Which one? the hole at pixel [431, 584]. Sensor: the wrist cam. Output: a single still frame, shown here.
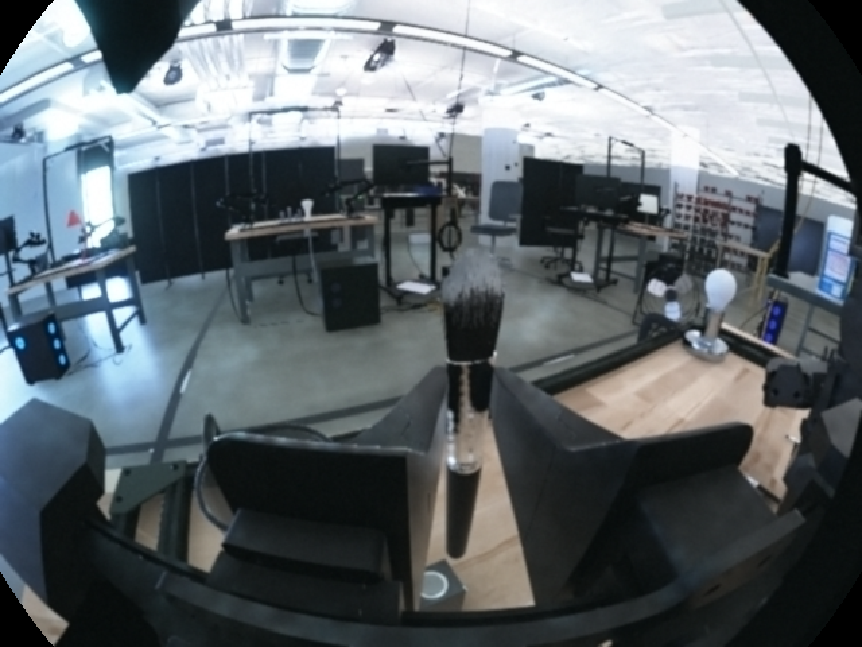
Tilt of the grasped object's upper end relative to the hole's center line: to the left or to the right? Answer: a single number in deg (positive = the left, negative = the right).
+1

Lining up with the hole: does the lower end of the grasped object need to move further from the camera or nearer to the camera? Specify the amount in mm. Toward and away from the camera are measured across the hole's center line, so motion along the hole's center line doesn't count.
Nearer, 13.7 mm

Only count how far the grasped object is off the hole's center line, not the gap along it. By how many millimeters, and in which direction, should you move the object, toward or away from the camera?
13.7 mm toward the camera

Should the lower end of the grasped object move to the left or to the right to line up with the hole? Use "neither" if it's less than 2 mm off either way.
Left

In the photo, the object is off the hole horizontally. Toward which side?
The right side

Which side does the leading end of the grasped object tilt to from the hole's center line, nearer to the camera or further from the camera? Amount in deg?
Further, 1 degree
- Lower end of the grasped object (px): (455, 554)
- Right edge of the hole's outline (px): (444, 585)
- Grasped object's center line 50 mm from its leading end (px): (461, 499)
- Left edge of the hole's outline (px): (417, 583)
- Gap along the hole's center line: 12.9 mm
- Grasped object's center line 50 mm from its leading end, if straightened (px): (462, 497)
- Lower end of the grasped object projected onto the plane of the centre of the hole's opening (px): (454, 564)
